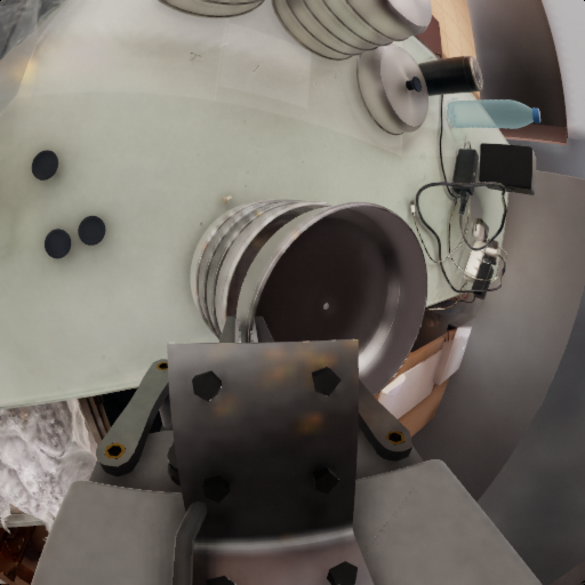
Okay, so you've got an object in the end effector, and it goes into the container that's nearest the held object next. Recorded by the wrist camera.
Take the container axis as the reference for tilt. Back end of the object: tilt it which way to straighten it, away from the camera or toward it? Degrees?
Away from the camera, 7.0°
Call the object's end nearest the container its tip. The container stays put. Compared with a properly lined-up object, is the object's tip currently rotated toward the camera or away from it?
The tip is rotated 7.0° away from the camera.
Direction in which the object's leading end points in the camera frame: [-0.49, -0.26, 0.84]
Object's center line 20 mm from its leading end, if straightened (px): (343, 314)
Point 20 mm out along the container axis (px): (328, 306)
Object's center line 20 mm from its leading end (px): (341, 314)
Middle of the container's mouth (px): (312, 298)
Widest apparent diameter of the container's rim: 181 px
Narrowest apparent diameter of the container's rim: 135 px
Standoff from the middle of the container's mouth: 18 mm
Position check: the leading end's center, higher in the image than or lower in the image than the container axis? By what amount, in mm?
Lower, 1 mm
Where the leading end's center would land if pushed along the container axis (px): (310, 298)
